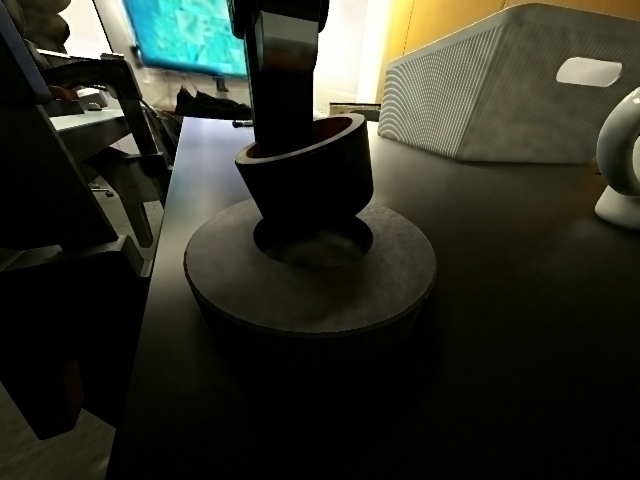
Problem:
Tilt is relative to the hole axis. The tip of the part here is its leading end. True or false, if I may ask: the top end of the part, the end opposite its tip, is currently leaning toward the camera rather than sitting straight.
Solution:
True
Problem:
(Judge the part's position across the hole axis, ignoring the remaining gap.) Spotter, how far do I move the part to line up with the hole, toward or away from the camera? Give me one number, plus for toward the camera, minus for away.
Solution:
+9.9 mm
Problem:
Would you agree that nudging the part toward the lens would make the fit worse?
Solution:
No
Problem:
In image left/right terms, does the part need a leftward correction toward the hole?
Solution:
Yes
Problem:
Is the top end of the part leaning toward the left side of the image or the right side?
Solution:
Left side
